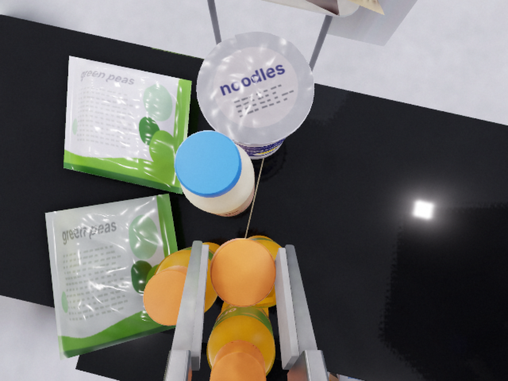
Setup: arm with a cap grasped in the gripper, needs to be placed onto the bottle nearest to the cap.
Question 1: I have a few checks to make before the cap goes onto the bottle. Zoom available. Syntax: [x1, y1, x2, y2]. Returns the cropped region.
[160, 160, 310, 310]
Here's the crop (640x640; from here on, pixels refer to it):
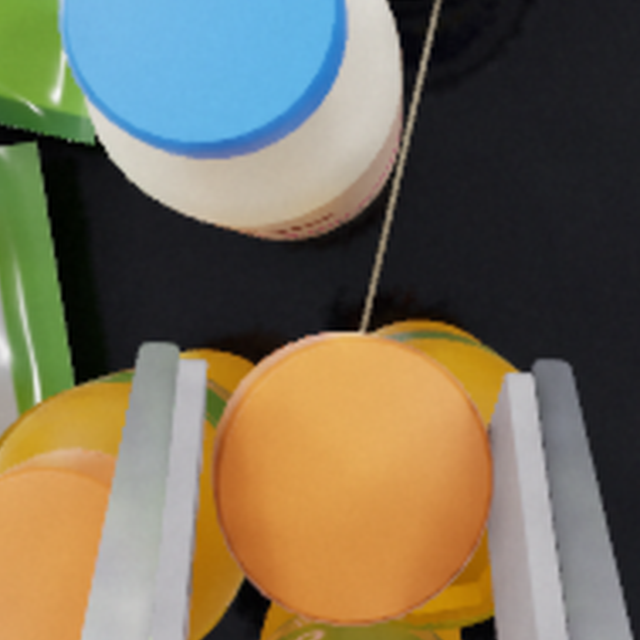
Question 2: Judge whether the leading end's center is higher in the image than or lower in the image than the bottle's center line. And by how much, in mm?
higher, 11.5 mm
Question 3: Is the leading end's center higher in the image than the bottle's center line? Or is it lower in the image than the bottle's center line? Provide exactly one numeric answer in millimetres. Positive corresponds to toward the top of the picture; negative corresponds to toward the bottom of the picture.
11.5
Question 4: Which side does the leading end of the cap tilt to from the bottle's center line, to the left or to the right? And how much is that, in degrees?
left, 8 degrees
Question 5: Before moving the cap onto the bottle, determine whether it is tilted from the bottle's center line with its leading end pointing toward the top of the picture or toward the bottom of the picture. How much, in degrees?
down, 2 degrees
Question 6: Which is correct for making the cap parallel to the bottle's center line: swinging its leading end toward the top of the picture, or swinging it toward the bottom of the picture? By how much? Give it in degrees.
up, 2 degrees
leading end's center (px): (341, 462)
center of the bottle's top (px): (435, 527)
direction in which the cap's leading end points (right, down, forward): [-0.14, 0.15, 0.98]
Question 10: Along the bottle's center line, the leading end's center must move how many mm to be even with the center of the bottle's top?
Can't tell exactly when looking along the axis: roughly 4 to 24 mm. A side view would help.
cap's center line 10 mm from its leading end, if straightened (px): (337, 474)
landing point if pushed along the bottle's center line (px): (347, 443)
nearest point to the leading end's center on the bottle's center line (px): (440, 556)
